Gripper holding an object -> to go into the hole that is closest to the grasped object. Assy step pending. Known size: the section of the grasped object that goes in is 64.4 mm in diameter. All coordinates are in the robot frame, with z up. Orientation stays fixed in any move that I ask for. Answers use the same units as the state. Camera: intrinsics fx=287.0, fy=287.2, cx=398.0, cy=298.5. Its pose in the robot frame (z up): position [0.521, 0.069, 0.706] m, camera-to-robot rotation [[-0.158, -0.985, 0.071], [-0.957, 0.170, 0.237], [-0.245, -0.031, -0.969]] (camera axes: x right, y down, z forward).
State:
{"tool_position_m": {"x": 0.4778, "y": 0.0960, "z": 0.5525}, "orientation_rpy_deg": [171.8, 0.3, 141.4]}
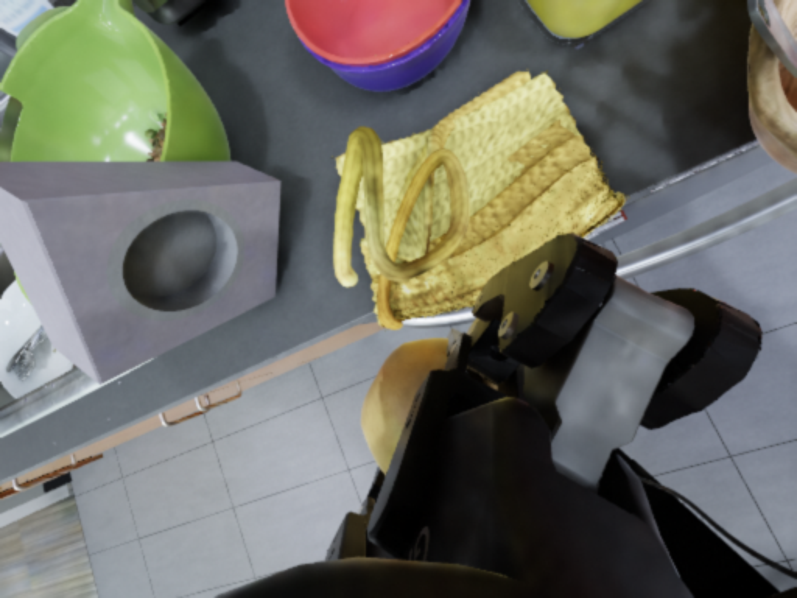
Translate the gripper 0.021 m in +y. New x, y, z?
{"x": 0.4778, "y": 0.1170, "z": 0.5525}

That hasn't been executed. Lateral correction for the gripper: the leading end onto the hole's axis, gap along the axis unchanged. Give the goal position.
{"x": 0.4793, "y": 0.0950, "z": 0.5477}
